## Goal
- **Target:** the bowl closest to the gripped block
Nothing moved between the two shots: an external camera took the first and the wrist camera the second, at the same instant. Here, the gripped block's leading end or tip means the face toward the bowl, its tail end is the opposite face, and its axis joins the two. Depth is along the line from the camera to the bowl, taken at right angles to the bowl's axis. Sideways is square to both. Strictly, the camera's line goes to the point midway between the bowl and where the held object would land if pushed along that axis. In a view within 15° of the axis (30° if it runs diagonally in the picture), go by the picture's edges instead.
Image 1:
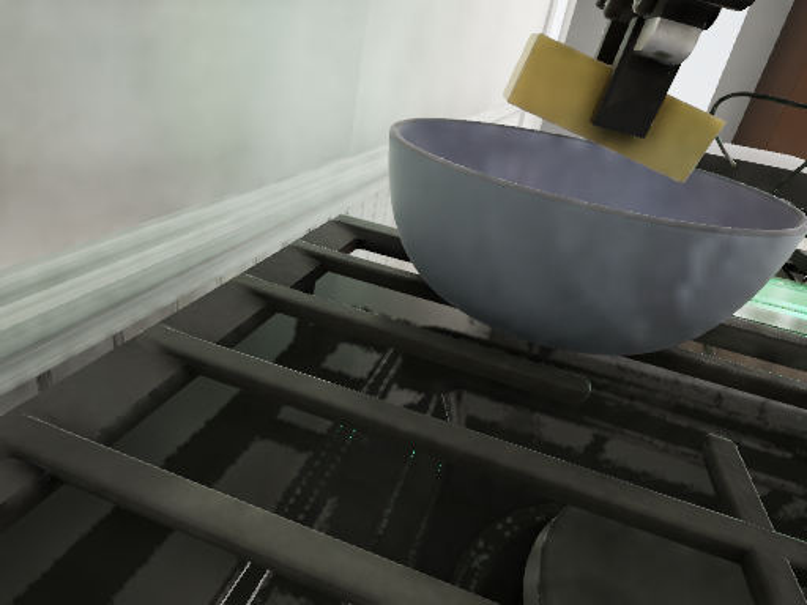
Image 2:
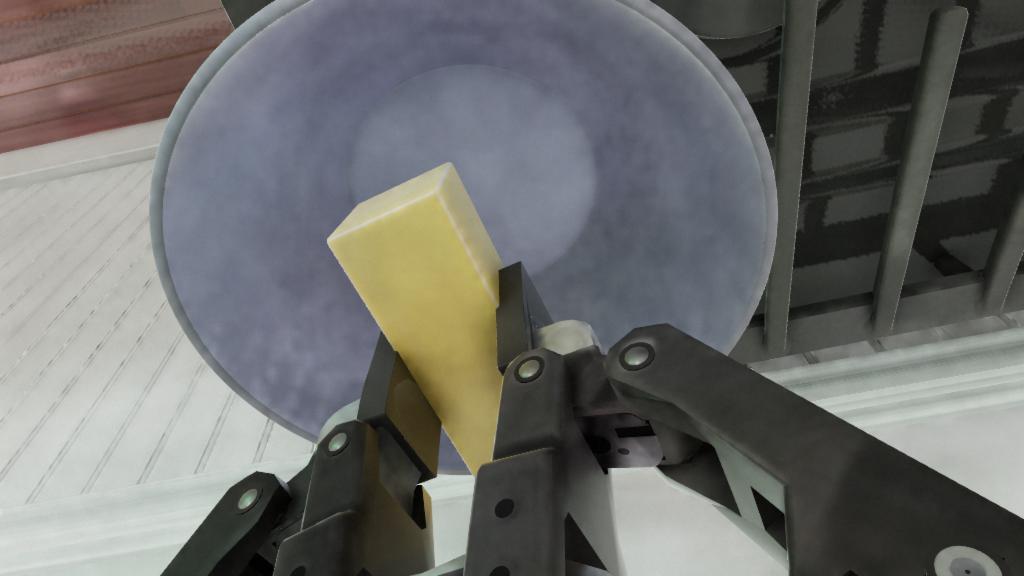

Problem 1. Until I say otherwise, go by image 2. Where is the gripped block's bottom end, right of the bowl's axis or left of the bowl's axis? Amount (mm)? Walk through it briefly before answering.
Leading end at [476, 316], bowl at [476, 292]
Gap along the axis ≈ 10.1 mm
Pushed straight in, it lands at [476, 293]
Its miss has a component of 0.4 px left
Scale that way ≈ 3.51 px/mm
Offset = 0.4 / 3.51 = 0.1 mm
Answer: Left, 0.1 mm
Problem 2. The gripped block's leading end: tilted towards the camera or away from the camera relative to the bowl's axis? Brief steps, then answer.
Leading end at [476, 316]
20 mm back along its center line: [471, 354]
If it were straight, that would be at [476, 369]
The difference has a component of 13.2 px towards the camera
At about 2.97 px/mm, that's 13.2 / 2.97 = 4.4 mm
Its tail end leans asin(4.4 / 20) = 13° that way, so its leading end points away from the camera
Answer: Away
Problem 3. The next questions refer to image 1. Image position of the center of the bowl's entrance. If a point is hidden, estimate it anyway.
[582, 162]
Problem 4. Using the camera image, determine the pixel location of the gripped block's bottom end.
[589, 138]
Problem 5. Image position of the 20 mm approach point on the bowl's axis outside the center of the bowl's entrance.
[597, 114]
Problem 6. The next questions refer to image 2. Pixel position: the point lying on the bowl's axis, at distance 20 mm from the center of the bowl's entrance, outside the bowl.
[477, 340]
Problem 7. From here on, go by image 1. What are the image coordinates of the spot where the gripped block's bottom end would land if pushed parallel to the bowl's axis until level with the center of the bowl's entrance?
[581, 162]
